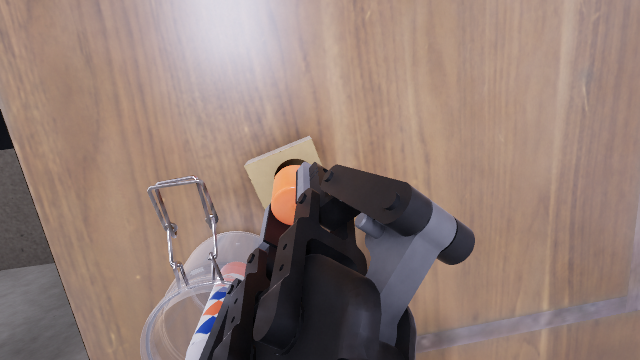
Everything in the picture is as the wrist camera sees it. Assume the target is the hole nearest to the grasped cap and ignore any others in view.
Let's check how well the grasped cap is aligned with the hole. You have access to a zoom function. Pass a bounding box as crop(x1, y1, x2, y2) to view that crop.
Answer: crop(260, 130, 360, 230)
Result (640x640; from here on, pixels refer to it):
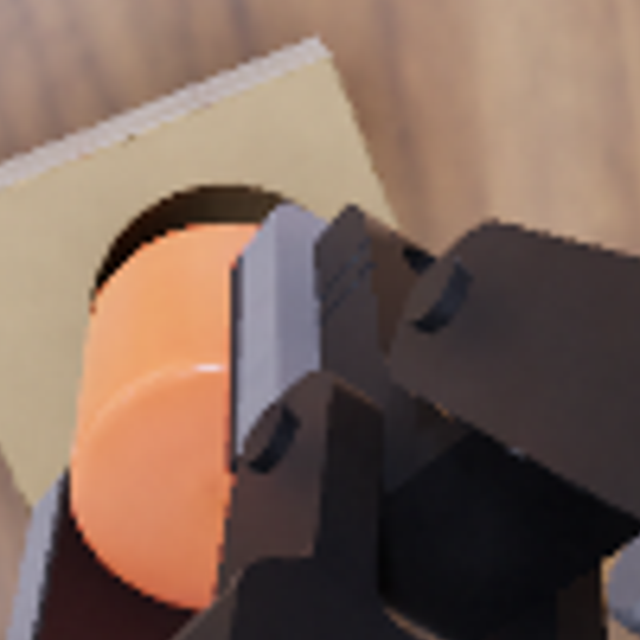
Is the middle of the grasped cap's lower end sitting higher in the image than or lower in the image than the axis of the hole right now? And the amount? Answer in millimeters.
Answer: Higher, 0.3 mm
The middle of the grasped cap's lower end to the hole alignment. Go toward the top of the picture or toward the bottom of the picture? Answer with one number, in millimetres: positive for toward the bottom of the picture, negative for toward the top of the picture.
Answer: 0.3
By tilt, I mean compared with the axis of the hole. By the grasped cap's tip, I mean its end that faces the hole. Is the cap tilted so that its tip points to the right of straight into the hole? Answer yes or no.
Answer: yes
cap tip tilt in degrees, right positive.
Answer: 2
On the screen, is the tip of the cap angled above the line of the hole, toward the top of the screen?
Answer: Yes
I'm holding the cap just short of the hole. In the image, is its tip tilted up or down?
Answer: Up
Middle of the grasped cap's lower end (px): (228, 348)
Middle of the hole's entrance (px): (225, 317)
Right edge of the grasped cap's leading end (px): (368, 347)
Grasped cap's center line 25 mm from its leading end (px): (225, 496)
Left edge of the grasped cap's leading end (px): (87, 349)
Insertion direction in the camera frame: [-0.10, -0.23, 0.97]
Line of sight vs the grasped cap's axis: 31 degrees
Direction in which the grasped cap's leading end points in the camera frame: [-0.06, -0.50, 0.87]
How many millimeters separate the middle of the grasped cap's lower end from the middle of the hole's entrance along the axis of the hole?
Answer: Hard to tell when looking along the axis: probably 0 to 21 mm. A look from the side would settle it.
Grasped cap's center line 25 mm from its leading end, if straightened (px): (236, 419)
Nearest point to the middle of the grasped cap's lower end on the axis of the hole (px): (229, 351)
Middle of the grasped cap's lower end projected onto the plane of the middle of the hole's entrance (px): (224, 313)
